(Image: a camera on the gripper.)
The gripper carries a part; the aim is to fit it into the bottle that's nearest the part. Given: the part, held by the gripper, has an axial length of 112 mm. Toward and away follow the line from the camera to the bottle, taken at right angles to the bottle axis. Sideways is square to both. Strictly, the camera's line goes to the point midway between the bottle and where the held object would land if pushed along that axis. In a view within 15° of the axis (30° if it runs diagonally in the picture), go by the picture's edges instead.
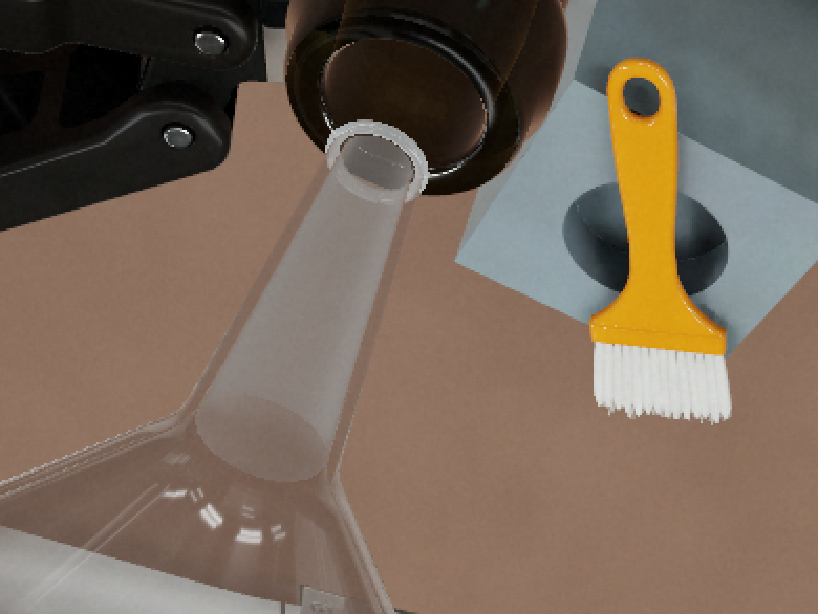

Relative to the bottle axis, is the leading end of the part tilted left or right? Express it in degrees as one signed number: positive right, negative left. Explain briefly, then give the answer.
Leading end at (379, 158)
50 mm back along its center line: (236, 493)
If it were straight, that would be at (248, 503)
The difference has a component of 15.0 px left
At about 10.16 px/mm, that's 15.0 / 10.16 = 1.5 mm
Its back end leans asin(1.5 / 50) = 2° that way, so its leading end points right
Answer: 2
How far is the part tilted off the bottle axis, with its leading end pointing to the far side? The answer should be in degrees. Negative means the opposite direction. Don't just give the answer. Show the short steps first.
If it were straight, the part would be seen about 48° from end-on
It's seen about 47° from end-on
Its back end leans 48 - 47 = 1° to the near side, so its leading end points to the far side
Answer: 1
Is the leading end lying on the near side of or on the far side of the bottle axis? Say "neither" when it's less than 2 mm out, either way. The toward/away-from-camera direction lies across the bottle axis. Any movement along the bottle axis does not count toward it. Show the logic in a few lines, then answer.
Leading end at (379, 158), bottle at (401, 109)
Gap along the axis ≈ 5.5 mm
Pushed straight in, it lands at (391, 125)
Its miss has a component of 18.4 px to the far side
Scale that way ≈ 5.96 px/mm
Offset = 18.4 / 5.96 = 3.1 mm
Answer: far side
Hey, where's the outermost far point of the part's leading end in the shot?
(366, 191)
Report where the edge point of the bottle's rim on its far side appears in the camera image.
(380, 164)
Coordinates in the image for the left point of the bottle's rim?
(319, 76)
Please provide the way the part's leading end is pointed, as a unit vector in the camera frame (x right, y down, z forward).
[0.20, -0.79, 0.58]
